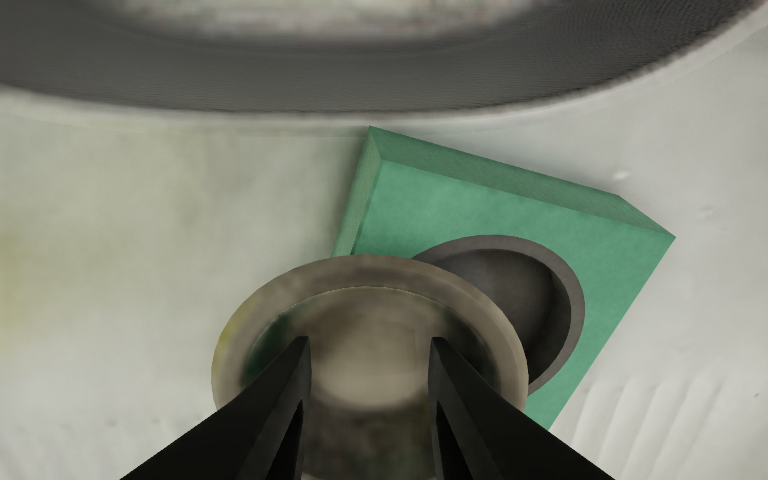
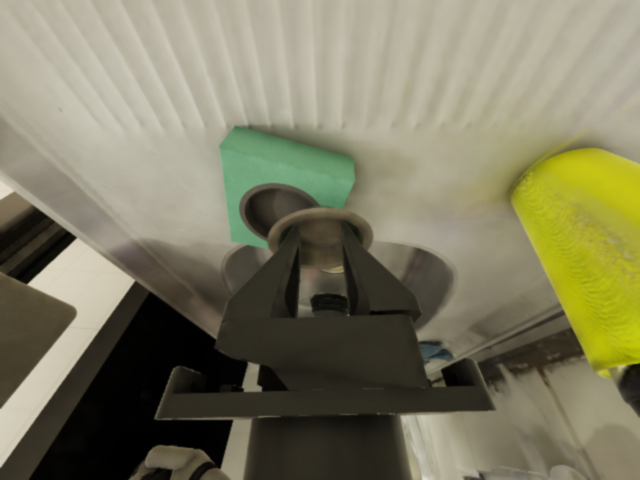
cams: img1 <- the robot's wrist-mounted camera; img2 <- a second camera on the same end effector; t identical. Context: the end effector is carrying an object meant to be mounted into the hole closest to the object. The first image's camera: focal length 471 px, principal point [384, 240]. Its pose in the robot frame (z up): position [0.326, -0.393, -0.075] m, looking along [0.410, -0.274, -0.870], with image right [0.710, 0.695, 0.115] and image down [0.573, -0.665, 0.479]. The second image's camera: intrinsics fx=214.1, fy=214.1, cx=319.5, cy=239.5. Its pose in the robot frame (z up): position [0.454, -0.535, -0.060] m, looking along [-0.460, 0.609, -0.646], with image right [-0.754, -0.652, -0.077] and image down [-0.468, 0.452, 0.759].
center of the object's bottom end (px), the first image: [371, 349]
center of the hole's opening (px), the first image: [472, 337]
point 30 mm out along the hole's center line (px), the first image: [511, 430]
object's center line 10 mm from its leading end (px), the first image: [370, 375]
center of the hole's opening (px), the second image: [282, 219]
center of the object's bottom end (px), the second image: [319, 225]
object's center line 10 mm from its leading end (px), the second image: [320, 236]
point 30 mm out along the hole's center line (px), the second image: [273, 252]
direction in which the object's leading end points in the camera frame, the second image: [-0.05, -0.81, 0.59]
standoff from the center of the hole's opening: 4 mm
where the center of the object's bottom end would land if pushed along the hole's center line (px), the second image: [320, 221]
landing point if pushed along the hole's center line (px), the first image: [370, 339]

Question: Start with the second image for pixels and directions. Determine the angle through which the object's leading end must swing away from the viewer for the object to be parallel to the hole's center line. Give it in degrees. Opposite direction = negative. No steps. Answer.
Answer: 3

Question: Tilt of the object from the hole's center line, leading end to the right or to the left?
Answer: left

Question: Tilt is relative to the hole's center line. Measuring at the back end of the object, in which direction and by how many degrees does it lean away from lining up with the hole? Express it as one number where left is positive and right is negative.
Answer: -8°

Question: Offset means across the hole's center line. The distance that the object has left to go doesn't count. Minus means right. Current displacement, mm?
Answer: -27 mm

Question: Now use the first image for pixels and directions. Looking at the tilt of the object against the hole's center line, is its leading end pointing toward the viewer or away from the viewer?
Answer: away
